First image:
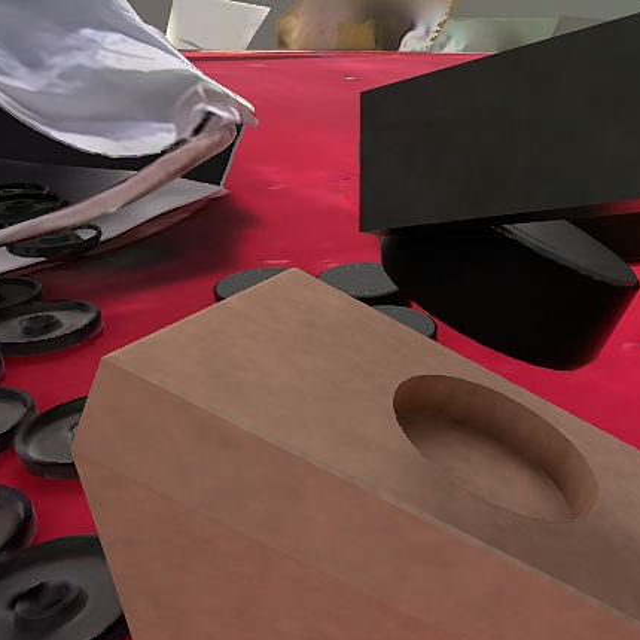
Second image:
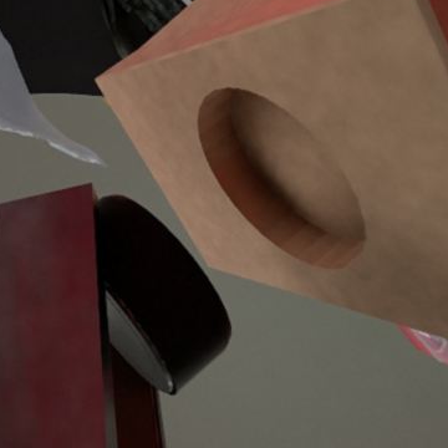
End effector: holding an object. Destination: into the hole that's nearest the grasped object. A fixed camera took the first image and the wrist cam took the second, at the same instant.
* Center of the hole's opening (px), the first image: (499, 440)
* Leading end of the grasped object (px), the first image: (488, 305)
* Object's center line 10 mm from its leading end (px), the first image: (520, 244)
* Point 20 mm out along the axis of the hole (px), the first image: (559, 338)
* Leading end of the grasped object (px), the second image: (166, 268)
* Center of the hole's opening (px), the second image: (273, 181)
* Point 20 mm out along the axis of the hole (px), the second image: (186, 252)
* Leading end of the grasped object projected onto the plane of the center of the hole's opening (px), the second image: (247, 202)
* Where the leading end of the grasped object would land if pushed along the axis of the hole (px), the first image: (427, 419)

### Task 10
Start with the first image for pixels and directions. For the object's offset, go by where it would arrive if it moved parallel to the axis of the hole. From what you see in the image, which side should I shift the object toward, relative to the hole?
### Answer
The right

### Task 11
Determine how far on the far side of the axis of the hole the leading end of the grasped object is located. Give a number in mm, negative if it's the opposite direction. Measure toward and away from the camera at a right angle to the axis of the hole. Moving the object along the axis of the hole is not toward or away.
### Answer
-5.9

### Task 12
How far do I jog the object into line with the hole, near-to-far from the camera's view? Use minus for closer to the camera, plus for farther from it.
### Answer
+5.9 mm

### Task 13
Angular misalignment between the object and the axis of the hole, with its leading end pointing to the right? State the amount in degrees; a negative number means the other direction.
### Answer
0

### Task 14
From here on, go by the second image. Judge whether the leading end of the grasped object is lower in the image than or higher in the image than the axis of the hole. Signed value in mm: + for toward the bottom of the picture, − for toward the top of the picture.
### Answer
0.0
